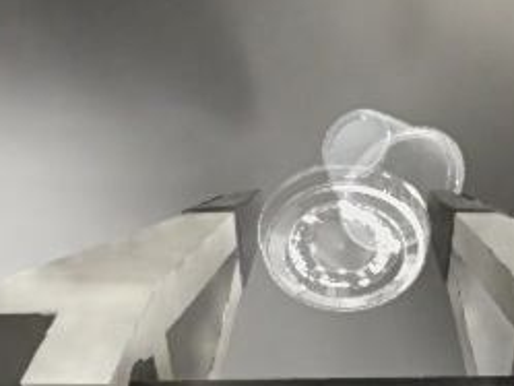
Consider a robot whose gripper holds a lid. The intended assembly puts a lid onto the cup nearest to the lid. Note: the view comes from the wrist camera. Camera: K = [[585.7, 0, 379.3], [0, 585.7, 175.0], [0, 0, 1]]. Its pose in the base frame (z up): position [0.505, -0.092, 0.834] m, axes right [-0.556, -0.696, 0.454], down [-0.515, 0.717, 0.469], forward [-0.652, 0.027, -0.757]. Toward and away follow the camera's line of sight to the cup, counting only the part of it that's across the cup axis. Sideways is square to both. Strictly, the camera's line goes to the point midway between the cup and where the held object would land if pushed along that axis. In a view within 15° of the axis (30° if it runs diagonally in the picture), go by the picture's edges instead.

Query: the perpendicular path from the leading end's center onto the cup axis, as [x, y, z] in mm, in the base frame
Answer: [-16.8, -19.5, 0.0]

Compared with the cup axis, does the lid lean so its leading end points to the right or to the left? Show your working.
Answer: Leading end at (345, 235)
10 mm back along its center line: (345, 259)
If it were straight, that would be at (360, 256)
The difference has a component of 13.5 px to the left
At about 3.85 px/mm, that's 13.5 / 3.85 = 3.5 mm
Its back end leans asin(3.5 / 10) = 20° that way, so its leading end points to the right
So: right

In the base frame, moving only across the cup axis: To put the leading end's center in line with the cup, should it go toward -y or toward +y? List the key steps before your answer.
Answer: Move to the right ≈ 21.3 mm, along [-0.11, -0.99, 0.00]
Move further from the camera ≈ 14.6 mm, along [-0.99, 0.11, 0.00]
y: 21.3 × -0.99 + 14.6 × 0.11 = -19.5 mm
So: -y

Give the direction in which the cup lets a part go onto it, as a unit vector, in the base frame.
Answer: [0.00, 0.00, -1.00]

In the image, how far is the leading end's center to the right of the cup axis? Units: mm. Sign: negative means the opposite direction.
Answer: -21.3

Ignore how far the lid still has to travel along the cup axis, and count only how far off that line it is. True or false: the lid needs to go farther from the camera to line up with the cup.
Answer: True

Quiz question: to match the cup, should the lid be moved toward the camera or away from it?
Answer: Away from it

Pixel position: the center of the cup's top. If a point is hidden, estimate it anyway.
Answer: (406, 193)

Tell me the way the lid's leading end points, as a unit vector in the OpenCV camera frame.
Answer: [-0.05, -0.53, 0.85]

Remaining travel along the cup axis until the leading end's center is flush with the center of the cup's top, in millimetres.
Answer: 11.9 mm

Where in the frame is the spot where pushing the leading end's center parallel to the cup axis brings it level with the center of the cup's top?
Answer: (328, 213)
